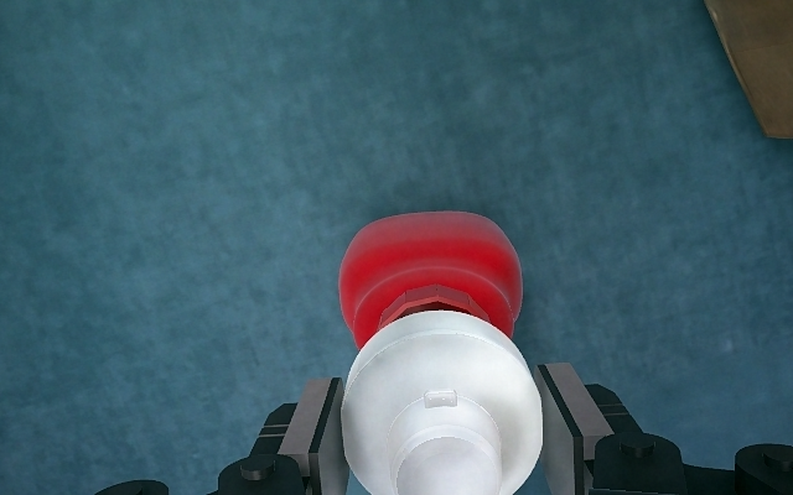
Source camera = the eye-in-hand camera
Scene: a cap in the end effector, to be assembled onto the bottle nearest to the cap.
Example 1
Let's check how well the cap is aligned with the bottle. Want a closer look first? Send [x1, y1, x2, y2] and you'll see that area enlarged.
[140, 65, 570, 495]
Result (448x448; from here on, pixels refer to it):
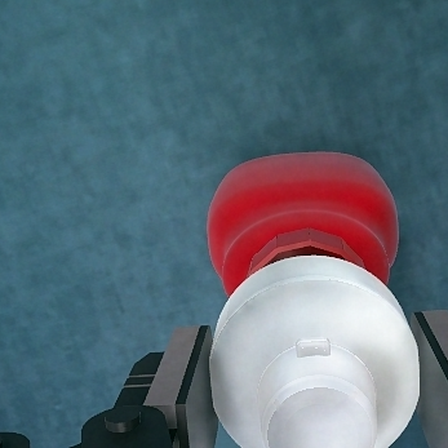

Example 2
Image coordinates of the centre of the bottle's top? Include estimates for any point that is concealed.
[307, 304]

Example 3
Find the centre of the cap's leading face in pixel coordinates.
[311, 348]

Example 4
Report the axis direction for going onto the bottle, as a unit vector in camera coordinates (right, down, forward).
[0.03, -0.20, 0.98]

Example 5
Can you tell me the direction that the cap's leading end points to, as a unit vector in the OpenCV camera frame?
[0.02, -0.21, 0.98]

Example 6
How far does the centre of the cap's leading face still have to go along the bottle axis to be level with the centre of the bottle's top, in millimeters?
43.2 mm

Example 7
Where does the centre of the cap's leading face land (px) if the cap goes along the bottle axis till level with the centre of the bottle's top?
[306, 282]

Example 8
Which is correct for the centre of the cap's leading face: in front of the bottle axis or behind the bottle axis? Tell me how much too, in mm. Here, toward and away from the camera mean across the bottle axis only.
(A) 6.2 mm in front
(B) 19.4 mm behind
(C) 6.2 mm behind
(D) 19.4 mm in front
A

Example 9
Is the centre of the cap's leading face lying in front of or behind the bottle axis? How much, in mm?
in front, 6.2 mm

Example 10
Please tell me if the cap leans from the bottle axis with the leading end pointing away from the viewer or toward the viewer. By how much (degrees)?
toward, 0.3 degrees
